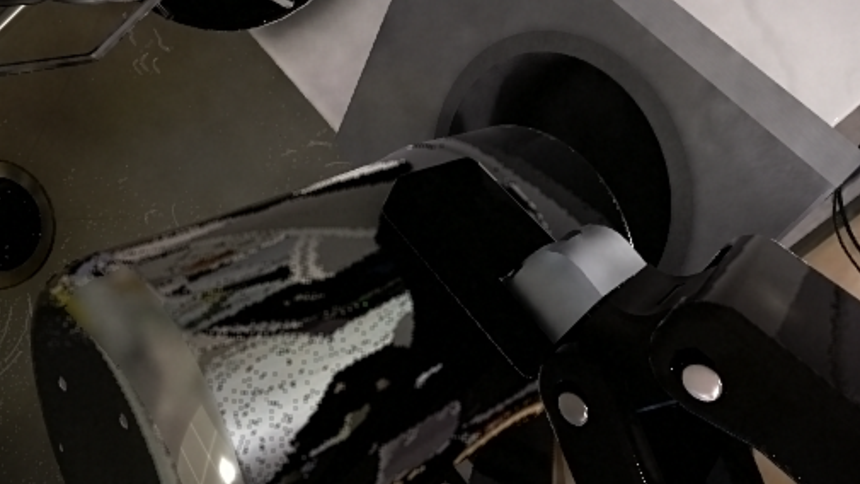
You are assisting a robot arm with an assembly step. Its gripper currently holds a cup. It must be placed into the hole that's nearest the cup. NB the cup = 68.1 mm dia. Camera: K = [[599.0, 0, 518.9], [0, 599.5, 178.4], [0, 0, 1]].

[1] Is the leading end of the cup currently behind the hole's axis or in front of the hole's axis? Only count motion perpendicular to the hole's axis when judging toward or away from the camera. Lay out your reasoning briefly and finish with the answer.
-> Leading end at [519, 252], hole at [542, 190]
Gap along the axis ≈ 5.8 mm
Pushed straight in, it lands at [532, 246]
Its miss has a component of 30.3 px away from the viewer
Scale that way ≈ 2.9 px/mm
Offset = 30.3 / 2.9 = 10.4 mm
Answer: behind

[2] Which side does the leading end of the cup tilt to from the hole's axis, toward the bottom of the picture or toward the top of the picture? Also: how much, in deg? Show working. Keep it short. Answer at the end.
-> Leading end at [519, 252]
50 mm back along its center line: [371, 326]
If it were straight, that would be at [368, 322]
The difference has a component of 5.2 px toward the bottom of the picture
At about 5.04 px/mm, that's 5.2 / 5.04 = 1.0 mm
Its rear end leans asin(1.0 / 50) = 1° that way, so its leading end points toward the top of the picture
Answer: 1° up
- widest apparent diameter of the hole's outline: 275 px
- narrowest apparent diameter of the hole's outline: 219 px
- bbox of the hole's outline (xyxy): [444, 52, 670, 320]
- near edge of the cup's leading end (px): [624, 213]
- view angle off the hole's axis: 38°
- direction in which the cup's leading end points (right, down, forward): [0.59, -0.20, 0.78]
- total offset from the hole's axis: 16.5 mm
